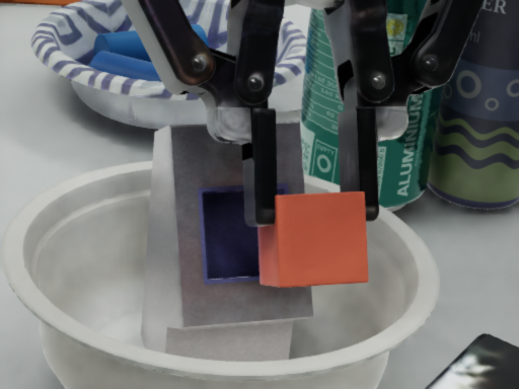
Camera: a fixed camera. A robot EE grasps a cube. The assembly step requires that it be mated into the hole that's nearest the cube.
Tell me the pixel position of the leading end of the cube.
[300, 238]

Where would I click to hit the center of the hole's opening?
[246, 233]

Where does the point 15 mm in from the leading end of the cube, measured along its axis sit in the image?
[311, 240]

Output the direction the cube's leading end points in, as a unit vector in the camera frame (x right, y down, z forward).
[-0.22, 0.01, 0.98]

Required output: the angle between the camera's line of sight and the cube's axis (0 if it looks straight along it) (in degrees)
15°

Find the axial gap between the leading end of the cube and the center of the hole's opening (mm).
19.8 mm

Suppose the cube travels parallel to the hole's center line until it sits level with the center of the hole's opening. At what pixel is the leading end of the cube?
[281, 240]

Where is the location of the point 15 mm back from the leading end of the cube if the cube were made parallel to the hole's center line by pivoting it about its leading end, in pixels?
[315, 237]

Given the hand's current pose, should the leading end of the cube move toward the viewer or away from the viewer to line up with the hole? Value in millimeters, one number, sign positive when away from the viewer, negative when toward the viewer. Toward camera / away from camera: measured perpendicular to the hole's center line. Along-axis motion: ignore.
-12.6

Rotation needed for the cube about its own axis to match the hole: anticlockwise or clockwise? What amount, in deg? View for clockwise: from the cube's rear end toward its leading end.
anticlockwise, 1°

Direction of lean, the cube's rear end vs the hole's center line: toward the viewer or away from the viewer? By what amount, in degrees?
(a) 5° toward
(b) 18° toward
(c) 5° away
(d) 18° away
a

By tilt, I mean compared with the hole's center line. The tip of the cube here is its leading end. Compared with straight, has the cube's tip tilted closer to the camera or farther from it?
Farther from the camera.

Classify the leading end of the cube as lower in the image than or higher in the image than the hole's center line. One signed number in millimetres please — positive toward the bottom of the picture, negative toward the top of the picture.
4.0

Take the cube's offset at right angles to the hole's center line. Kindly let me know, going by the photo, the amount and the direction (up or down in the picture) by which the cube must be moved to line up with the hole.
Up, 4.0 mm

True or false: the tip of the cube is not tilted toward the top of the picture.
False

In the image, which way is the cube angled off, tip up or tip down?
Tip up
